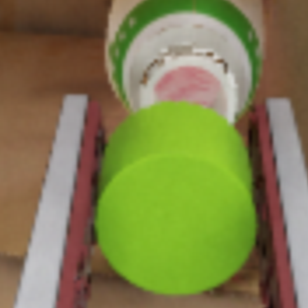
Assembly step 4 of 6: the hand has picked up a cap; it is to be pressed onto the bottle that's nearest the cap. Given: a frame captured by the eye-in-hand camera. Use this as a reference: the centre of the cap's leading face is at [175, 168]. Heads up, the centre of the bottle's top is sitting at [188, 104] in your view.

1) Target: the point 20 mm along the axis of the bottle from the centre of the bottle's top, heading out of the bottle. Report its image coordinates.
[190, 140]
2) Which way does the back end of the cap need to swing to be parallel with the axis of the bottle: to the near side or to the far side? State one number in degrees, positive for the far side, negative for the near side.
-8
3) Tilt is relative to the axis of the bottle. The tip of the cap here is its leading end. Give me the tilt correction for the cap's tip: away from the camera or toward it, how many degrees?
Away from the camera, 8°
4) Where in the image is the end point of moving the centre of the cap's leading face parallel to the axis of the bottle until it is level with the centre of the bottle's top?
[175, 116]
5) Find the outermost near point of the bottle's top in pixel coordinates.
[187, 57]
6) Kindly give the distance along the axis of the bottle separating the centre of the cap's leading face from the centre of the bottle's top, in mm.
26.4
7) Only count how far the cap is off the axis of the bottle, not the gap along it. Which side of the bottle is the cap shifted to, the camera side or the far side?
The far side, 3.1 mm.
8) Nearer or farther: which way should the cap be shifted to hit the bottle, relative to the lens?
Nearer
